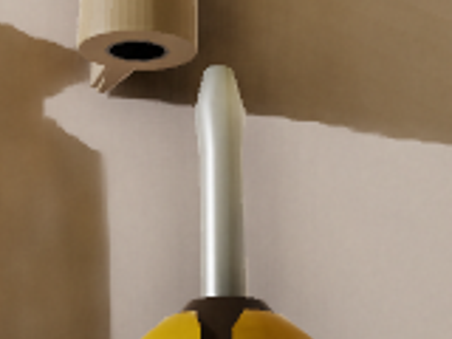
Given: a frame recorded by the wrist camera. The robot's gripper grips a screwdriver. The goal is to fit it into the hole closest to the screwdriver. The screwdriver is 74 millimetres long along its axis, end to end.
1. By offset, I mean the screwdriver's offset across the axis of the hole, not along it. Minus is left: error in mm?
9 mm
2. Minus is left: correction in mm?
-9 mm
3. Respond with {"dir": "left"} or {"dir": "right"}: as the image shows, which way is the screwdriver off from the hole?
{"dir": "right"}
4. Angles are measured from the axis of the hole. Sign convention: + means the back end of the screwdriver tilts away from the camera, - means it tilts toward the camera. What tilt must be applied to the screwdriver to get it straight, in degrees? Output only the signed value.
+7
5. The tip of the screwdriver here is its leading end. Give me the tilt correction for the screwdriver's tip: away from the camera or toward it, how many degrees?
Toward the camera, 7°
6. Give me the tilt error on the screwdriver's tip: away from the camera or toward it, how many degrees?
Away from the camera, 7°
